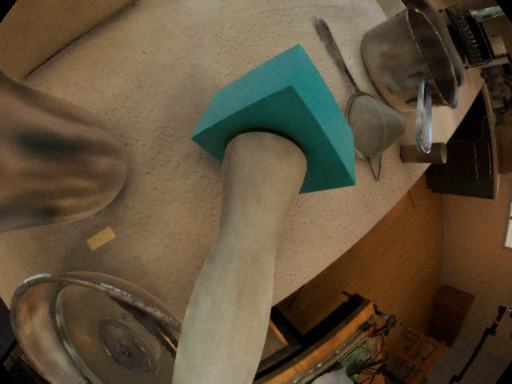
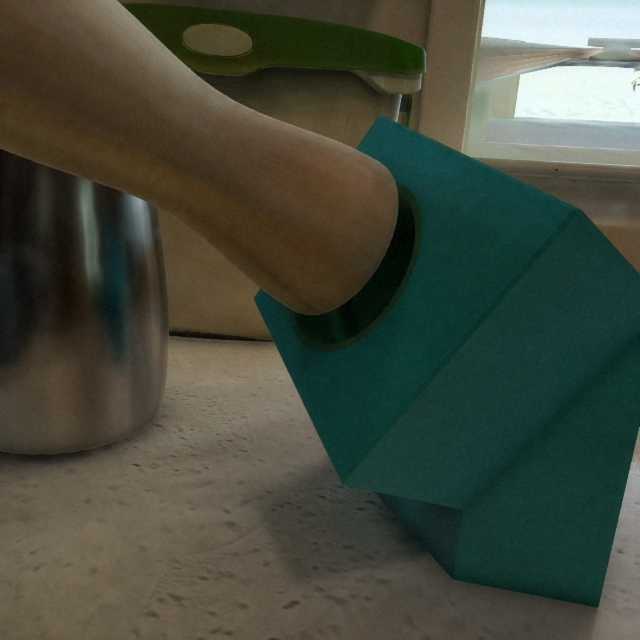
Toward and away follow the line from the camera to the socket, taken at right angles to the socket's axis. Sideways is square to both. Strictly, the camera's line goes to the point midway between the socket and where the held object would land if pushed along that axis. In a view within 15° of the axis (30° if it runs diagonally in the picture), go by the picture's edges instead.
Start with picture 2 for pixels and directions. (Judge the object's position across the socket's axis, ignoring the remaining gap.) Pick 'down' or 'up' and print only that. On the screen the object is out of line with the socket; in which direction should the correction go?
down
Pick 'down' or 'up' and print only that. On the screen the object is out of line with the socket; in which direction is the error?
up
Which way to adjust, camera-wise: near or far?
Near.
